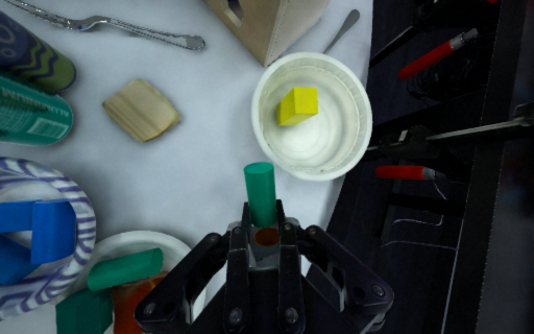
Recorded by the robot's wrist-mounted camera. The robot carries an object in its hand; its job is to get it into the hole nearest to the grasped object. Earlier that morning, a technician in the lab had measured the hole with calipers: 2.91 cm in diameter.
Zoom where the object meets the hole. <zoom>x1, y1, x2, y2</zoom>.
<zoom>230, 120, 370, 260</zoom>
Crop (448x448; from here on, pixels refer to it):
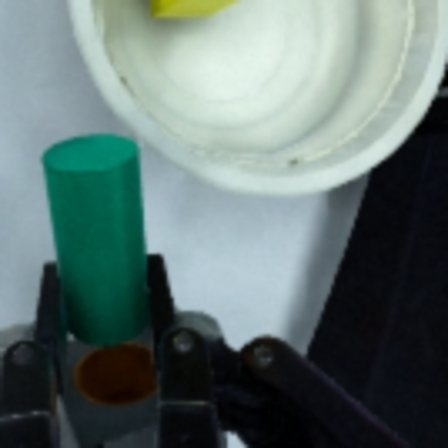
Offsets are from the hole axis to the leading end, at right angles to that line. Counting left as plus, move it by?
-2 mm
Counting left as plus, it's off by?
2 mm
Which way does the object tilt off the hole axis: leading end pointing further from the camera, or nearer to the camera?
Further
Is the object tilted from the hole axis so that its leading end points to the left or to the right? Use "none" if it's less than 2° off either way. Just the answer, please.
none
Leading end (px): (108, 316)
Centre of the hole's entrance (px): (120, 371)
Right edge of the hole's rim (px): (162, 367)
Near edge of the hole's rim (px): (123, 403)
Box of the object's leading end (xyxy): [65, 289, 150, 347]
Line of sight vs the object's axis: 50°
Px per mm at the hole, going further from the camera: 2.0
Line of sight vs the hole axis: 52°
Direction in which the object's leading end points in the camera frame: [0.08, 0.92, 0.37]
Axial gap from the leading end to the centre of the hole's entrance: 20 mm
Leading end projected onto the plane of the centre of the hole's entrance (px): (112, 367)
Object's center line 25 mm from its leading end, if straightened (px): (101, 247)
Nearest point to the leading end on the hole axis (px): (115, 319)
